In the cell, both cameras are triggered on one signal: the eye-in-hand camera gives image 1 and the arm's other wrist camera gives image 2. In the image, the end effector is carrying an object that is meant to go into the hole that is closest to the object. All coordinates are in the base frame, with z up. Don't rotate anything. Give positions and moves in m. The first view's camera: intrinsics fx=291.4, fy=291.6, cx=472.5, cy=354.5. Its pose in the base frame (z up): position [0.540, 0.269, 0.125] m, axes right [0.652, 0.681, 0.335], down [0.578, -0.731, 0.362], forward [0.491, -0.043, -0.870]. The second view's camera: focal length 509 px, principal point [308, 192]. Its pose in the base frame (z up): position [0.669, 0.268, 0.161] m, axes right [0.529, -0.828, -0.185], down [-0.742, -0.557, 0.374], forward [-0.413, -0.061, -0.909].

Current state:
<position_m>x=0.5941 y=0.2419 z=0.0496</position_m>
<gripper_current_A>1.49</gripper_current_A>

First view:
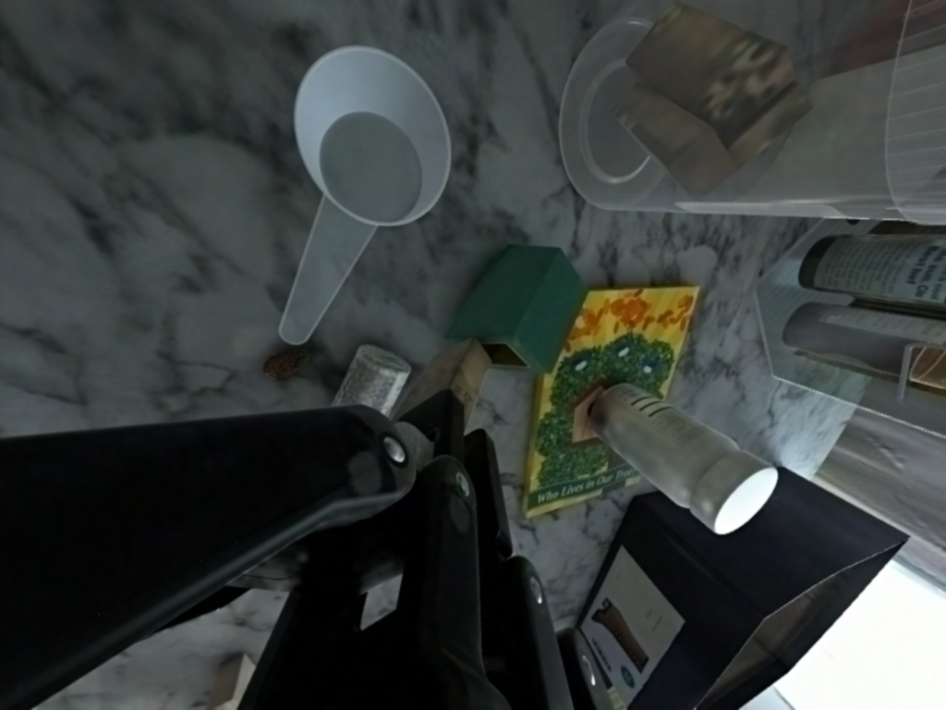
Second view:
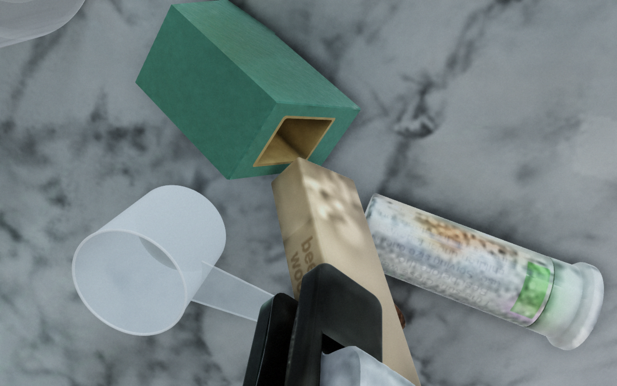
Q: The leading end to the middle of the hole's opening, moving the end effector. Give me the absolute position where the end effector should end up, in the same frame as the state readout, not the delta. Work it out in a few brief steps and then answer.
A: Now at x=0.5941 y=0.2419 z=0.0496
Move by x=0.0097 y=0.0115 z=0.0044
x: 0.5941 + 0.0097 = 0.6038
y: 0.2419 + 0.0115 = 0.2534
z: 0.0496 + 0.0044 = 0.0540
=> x=0.6038 y=0.2534 z=0.0540
